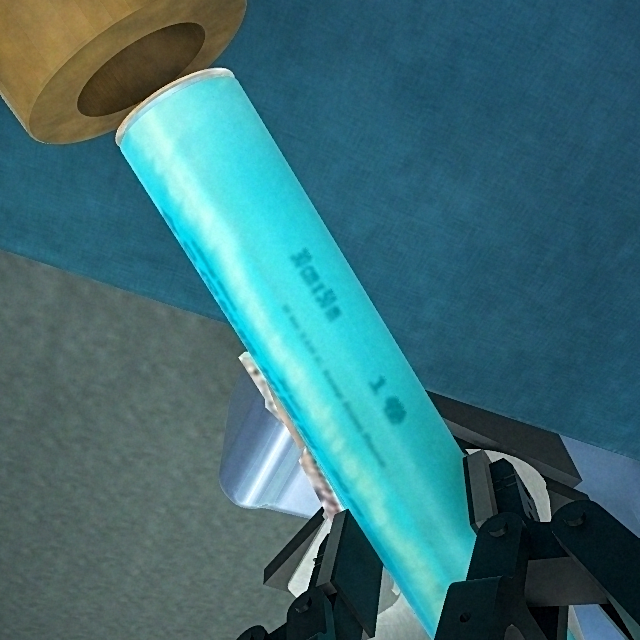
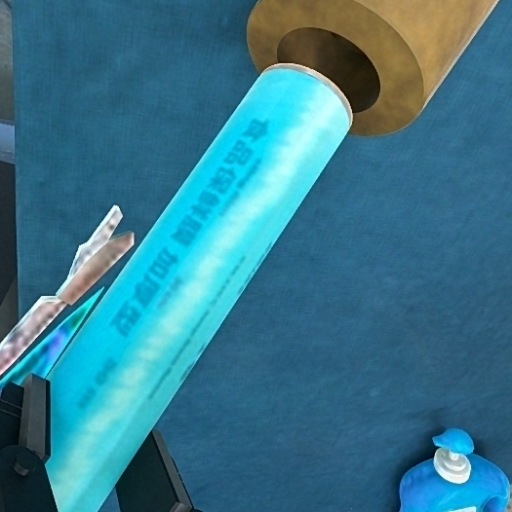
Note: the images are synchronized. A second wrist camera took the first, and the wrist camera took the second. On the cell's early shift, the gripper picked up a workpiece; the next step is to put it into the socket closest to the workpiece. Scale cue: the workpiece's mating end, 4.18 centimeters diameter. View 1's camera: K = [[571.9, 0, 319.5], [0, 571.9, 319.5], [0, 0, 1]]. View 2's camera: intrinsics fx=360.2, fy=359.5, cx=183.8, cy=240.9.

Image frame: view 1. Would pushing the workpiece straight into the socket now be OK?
Not yet. Tilt the workpiece's rear end 2.3° to the right and 3.7° away from the viewer, pivoting on its leading end. Move the workpiece 1.9 mm to the left and 2.4 mm toward the viewer. Then guide it straight in.

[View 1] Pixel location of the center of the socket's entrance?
(143, 72)

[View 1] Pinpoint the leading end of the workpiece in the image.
(173, 106)

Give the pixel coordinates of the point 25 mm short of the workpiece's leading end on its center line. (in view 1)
(217, 177)

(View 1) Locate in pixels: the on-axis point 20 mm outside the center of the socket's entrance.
(182, 130)

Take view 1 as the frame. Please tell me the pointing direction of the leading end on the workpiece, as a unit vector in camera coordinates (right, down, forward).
[-0.52, -0.85, -0.10]

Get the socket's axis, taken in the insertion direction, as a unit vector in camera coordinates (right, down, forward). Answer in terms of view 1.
[-0.55, -0.82, -0.16]

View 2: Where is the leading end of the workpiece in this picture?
(304, 102)

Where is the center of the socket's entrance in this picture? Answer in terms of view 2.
(324, 74)

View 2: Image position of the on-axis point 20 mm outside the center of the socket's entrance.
(296, 115)

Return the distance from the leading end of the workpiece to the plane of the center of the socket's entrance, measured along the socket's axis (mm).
12.2

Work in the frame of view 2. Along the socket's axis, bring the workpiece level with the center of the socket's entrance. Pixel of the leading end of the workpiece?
(321, 78)

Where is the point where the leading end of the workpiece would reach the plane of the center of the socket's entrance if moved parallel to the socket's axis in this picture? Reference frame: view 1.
(150, 71)

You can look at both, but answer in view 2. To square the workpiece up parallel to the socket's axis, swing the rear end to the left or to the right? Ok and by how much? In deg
1.0° left
